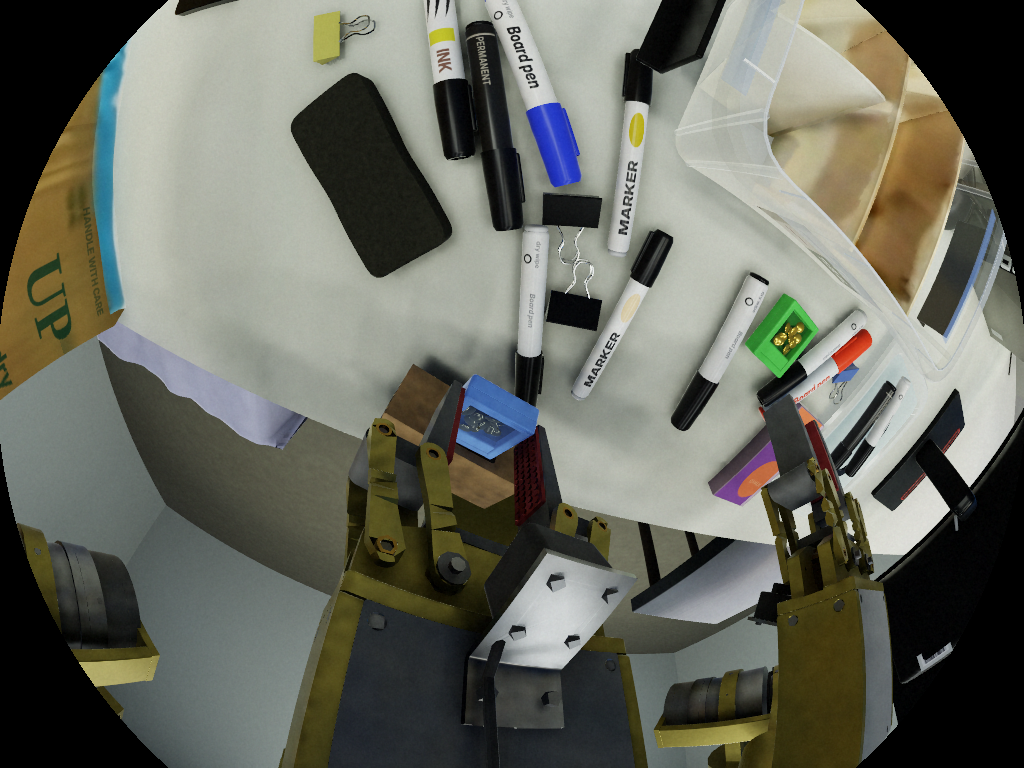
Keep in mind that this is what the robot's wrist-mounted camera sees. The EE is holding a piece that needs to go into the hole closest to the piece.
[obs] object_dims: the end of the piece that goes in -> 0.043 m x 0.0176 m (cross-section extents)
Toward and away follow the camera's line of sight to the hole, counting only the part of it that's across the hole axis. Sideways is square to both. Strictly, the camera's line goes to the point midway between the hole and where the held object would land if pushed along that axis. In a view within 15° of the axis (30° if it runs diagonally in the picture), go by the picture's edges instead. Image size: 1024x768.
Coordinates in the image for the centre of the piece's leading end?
(465, 435)
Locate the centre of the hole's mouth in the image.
(469, 437)
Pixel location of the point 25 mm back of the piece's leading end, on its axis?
(482, 422)
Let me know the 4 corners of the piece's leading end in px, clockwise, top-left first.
(441, 409), (497, 438), (490, 460), (432, 430)
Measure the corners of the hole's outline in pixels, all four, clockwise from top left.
(445, 410), (500, 442), (494, 464), (435, 432)
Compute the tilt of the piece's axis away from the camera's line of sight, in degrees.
29 degrees
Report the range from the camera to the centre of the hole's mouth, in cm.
23.5 cm
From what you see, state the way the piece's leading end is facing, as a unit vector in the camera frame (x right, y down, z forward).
[-0.49, 0.43, 0.76]
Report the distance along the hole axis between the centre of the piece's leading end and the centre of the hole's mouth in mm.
2.7 mm
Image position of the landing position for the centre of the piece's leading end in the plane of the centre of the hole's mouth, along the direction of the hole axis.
(464, 436)
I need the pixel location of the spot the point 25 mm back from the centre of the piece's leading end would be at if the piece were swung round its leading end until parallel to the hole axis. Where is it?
(484, 418)
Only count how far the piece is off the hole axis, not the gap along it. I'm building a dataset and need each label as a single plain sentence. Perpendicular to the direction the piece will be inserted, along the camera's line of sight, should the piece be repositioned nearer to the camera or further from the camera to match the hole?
It should be repositioned further from the camera.
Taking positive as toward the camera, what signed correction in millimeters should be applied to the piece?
-3.1 mm
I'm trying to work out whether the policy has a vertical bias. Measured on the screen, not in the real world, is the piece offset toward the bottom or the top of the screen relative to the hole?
Top
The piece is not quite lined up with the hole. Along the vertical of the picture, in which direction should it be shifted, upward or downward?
Downward
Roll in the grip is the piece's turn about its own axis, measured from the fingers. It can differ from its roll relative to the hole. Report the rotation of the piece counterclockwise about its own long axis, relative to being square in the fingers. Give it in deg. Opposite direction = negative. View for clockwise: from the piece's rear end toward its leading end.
-1
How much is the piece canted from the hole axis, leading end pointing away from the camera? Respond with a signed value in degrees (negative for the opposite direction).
8
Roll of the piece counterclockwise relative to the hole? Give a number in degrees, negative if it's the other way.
1
